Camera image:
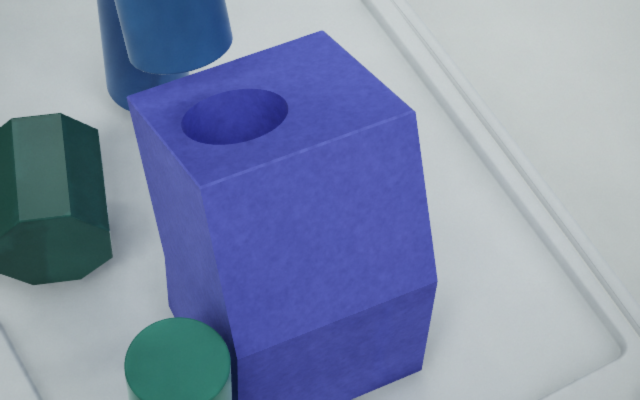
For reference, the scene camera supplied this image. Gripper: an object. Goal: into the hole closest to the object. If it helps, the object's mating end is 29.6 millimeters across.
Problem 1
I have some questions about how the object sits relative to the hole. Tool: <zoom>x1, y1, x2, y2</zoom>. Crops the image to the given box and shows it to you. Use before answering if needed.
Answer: <zoom>40, 0, 350, 310</zoom>
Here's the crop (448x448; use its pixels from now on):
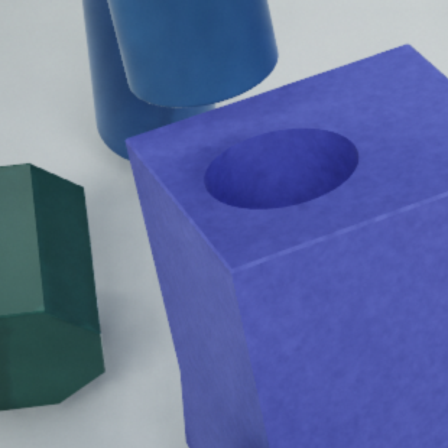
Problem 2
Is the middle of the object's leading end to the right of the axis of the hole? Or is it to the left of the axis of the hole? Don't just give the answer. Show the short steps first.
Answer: Leading end at (204, 70), hole at (281, 167)
Gap along the axis ≈ 20.4 mm
Pushed straight in, it lands at (223, 161)
Its miss has a component of 55.4 px to the left
Scale that way ≈ 5.1 px/mm
Offset = 55.4 / 5.1 = 10.9 mm
Final answer: left
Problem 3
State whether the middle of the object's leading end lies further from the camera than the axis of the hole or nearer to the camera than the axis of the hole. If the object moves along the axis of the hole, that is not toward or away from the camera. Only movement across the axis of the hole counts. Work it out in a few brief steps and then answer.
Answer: Leading end at (204, 70), hole at (281, 167)
Gap along the axis ≈ 20.4 mm
Pushed straight in, it lands at (223, 161)
Its miss has a component of 17.8 px further from the camera
Scale that way ≈ 2.46 px/mm
Offset = 17.8 / 2.46 = 7.2 mm
Final answer: further
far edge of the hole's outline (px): (273, 131)
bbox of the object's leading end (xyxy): [129, 32, 278, 109]
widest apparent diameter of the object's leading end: 153 px
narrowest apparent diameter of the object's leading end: 71 px
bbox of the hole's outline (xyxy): [204, 128, 358, 209]
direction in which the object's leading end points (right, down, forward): [0.15, 0.82, 0.56]
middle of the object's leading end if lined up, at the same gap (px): (263, 75)
